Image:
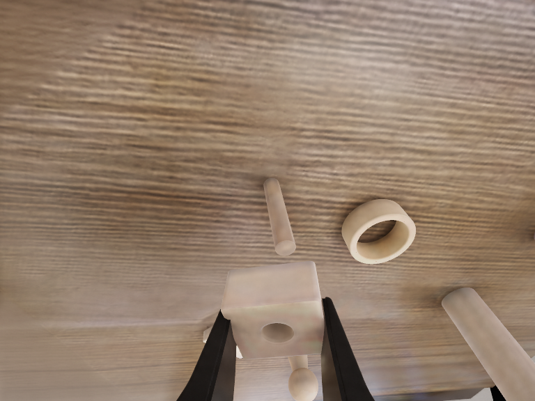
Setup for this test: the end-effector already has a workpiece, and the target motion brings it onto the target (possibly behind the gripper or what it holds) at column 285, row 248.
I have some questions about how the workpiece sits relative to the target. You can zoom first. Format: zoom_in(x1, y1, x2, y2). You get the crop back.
zoom_in(190, 230, 350, 390)
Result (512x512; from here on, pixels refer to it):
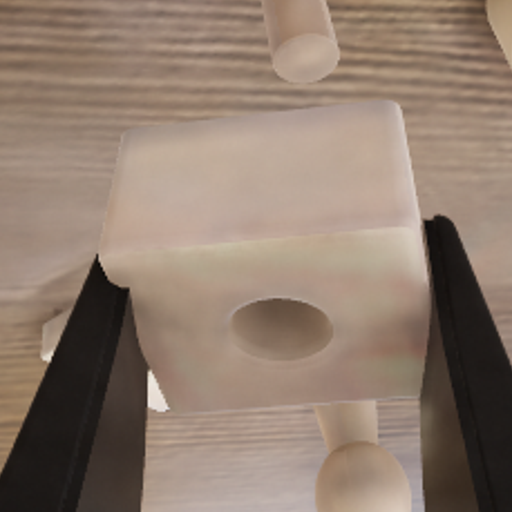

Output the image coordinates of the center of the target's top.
(306, 61)

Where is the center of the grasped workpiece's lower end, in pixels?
(281, 201)

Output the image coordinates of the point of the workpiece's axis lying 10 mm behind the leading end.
(280, 280)

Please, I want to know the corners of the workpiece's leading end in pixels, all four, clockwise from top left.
(118, 128), (400, 93), (428, 267), (183, 290)

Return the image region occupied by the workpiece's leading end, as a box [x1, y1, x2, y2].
[118, 93, 428, 290]

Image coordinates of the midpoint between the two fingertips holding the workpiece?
(293, 249)

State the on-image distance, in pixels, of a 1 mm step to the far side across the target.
5.5

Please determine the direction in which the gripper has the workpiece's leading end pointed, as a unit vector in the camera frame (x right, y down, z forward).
[0.04, -0.54, 0.84]

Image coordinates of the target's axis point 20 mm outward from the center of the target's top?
(336, 191)

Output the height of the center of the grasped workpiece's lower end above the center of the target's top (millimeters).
17.9 mm

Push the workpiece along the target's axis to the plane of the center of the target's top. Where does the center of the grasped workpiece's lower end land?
(262, 84)

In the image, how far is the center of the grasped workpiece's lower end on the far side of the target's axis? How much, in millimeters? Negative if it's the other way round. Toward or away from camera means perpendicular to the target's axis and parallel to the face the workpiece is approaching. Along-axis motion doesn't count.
+2.7

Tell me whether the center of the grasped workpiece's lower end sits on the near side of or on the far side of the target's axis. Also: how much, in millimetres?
far side, 2.7 mm

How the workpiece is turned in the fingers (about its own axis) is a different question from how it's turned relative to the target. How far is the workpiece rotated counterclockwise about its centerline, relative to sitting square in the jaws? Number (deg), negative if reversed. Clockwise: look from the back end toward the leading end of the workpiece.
+10

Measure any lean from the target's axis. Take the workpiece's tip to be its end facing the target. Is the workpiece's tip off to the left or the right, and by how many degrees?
The right, 8°

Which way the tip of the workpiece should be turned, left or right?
It should be turned to the left.

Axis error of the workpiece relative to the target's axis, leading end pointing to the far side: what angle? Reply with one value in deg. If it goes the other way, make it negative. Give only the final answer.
+4

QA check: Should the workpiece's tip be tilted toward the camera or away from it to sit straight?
The tip should be tilted 4° toward the camera.

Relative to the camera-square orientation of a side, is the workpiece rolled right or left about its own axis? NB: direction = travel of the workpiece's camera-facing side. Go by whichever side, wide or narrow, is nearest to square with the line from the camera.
left
